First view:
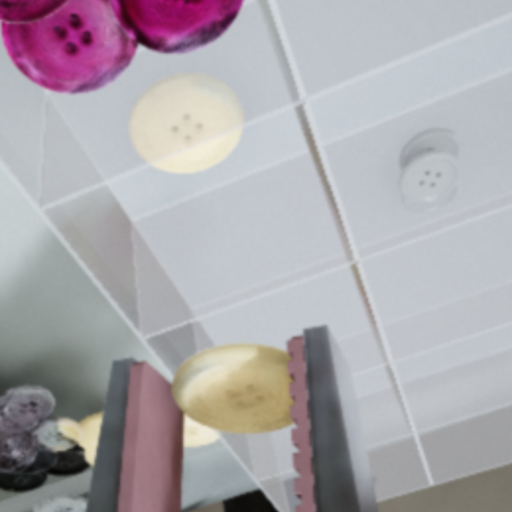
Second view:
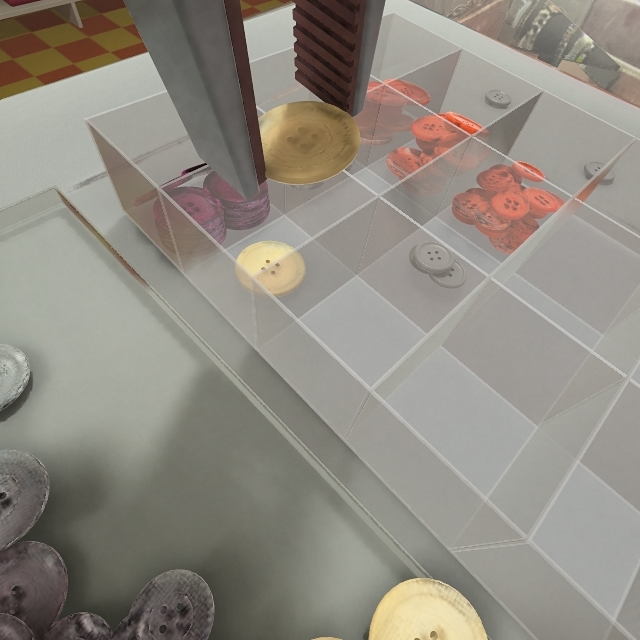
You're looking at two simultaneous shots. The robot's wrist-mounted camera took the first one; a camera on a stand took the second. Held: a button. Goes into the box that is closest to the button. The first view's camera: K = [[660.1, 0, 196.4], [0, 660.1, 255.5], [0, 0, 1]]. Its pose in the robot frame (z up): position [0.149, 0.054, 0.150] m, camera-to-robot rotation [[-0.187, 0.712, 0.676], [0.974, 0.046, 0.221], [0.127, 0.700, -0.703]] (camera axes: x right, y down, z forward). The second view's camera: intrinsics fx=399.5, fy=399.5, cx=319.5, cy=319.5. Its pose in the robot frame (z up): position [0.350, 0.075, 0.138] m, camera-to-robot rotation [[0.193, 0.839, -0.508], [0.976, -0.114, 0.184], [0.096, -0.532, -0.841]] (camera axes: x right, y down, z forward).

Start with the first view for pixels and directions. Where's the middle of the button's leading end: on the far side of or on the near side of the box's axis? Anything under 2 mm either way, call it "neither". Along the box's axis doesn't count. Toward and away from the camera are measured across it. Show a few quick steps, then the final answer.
The first view: leading end at (244, 384), box at (211, 237)
The second view: leading end at (303, 146), box at (272, 192)
Let g be the gap along the axis, d the offset away from the first view's camera, and s the offset to the right in the first view
s ≈ 0.6 mm
In the first view it looks 31.0 mm out along the axis: 0.69 g + 0.72 d = 31.0
In the second view it looks 11.8 mm out along the axis: 0.76 g - 0.57 d + 0.3 s = 11.8
Solving: g = 27.7 mm, d = 16.5 mm
Answer: far side
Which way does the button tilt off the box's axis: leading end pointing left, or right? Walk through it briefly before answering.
Leading end at (244, 384)
10 mm back along its center line: (245, 427)
If it were straight, that would be at (254, 427)
The difference has a component of 9.0 px left
At about 5.13 px/mm, that's 9.0 / 5.13 = 1.8 mm
Its back end leans asin(1.8 / 10) = 10° that way, so its leading end points right
Answer: right
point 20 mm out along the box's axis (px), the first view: (225, 306)
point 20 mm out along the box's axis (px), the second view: (271, 138)
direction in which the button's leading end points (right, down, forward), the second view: [0.06, 0.47, 0.88]
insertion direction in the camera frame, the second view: [-0.10, 0.53, 0.84]
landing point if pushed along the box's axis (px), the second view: (298, 223)
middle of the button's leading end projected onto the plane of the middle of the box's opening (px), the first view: (224, 286)
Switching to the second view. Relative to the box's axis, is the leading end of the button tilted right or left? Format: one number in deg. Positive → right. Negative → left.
+9
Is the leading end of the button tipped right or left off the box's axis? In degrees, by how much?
right, 9°
